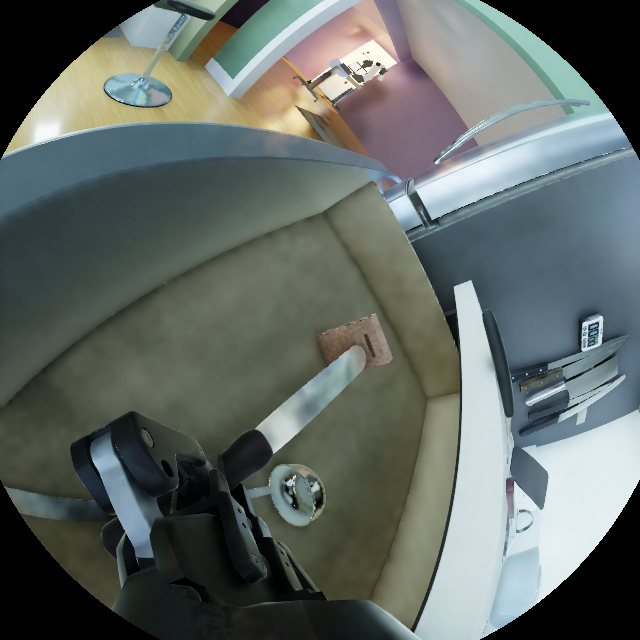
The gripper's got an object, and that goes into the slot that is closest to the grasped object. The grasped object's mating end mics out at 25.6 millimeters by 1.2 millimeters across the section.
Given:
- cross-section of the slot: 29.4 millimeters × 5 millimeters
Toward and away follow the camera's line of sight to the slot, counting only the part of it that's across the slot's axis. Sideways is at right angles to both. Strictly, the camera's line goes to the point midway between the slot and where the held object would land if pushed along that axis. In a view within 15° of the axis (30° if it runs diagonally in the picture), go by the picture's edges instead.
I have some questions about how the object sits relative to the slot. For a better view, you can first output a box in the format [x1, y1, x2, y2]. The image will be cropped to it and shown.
[300, 300, 400, 400]
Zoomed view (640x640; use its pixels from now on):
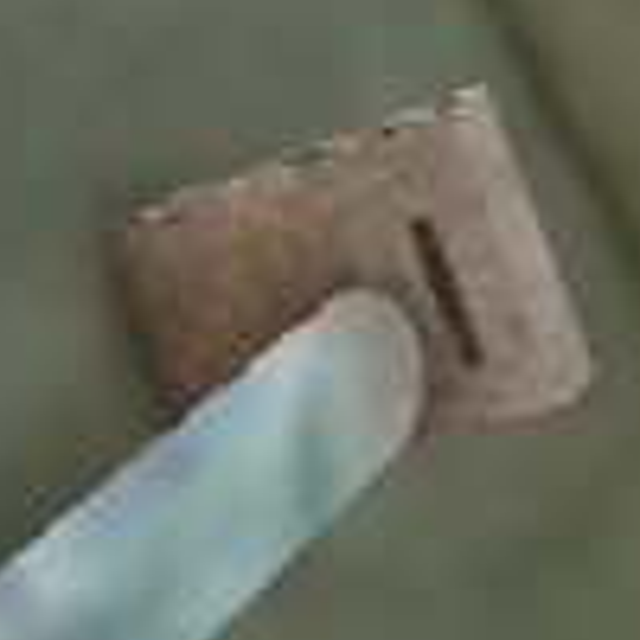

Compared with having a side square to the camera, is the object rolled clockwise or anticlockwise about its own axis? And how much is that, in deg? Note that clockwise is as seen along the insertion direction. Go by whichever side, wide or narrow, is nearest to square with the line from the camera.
Clockwise, 24.2°

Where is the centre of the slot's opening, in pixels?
(448, 297)

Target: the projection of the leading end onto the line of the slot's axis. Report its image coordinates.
(445, 299)

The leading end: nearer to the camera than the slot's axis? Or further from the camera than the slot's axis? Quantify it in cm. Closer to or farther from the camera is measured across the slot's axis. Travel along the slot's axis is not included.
Further, 0.93 cm

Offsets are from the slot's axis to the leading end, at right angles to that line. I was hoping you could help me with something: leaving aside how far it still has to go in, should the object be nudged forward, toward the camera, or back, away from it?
forward

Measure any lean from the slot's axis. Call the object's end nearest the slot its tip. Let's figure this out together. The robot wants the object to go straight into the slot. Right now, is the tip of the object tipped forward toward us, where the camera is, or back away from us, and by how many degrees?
Forward toward us, 5.9 degrees.

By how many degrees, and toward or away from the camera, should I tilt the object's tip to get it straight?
5.9 degrees, away from the camera.

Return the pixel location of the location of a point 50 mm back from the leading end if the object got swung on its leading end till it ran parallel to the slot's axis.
(277, 454)

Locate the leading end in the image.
(411, 331)

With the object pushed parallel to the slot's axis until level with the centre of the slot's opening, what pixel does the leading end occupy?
(414, 329)

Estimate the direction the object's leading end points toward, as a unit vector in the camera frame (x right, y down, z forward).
[0.59, -0.33, 0.74]

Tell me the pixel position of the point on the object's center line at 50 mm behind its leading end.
(259, 472)

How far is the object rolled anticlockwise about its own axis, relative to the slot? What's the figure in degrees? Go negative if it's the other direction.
+0.1

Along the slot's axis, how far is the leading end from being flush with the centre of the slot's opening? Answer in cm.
0.11 cm

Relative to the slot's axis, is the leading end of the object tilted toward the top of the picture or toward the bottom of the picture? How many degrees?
Up, 0.3°

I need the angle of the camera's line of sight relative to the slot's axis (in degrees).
30.6°

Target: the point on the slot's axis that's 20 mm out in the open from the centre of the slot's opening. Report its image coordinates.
(401, 340)
